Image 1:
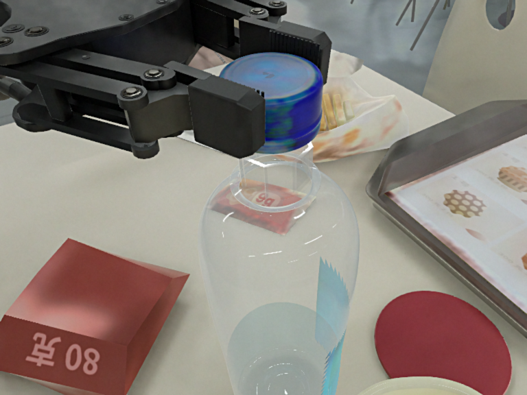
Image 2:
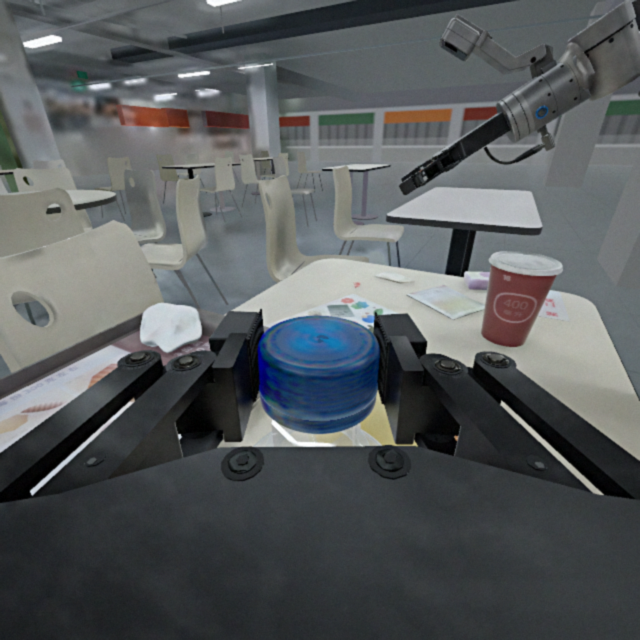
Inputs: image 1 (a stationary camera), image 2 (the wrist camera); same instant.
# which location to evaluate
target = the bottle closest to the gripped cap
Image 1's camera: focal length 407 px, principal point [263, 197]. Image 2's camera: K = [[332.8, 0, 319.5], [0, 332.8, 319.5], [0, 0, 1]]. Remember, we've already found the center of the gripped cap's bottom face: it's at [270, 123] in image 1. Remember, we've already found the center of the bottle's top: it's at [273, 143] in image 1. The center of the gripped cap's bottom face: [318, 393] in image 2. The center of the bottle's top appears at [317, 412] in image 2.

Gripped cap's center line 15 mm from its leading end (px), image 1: [270, 80]
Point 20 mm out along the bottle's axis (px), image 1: [270, 87]
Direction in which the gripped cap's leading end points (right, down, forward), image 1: [0.02, 0.70, 0.71]
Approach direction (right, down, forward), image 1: [0.05, 0.73, 0.68]
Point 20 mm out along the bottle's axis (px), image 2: [316, 354]
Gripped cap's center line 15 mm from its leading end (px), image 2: [318, 345]
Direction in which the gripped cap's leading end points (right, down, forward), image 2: [-0.02, 0.91, 0.42]
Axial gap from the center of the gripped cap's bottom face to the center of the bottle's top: 7.5 mm
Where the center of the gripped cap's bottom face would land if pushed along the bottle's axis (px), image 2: [318, 413]
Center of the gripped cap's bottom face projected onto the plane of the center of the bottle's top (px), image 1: [271, 143]
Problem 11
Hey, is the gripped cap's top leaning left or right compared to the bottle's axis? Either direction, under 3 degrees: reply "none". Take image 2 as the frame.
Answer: none
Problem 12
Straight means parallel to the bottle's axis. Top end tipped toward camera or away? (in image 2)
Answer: away
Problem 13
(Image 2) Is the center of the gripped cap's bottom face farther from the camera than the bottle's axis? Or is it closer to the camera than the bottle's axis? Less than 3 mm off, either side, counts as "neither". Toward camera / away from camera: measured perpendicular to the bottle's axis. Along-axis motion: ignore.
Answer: neither
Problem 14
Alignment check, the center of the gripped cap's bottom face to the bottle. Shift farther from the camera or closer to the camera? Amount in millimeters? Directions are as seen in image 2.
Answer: Farther, 0.5 mm
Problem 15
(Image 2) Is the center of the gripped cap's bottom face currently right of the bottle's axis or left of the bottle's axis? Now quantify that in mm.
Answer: Right, 0.3 mm
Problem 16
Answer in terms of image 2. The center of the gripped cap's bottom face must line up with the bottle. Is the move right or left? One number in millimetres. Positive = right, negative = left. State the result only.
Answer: -0.3
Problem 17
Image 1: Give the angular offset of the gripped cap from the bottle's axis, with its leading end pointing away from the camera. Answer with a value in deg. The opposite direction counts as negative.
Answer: 3
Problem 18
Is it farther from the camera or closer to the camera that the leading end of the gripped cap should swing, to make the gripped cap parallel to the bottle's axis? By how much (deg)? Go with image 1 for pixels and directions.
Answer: Closer, 3 degrees
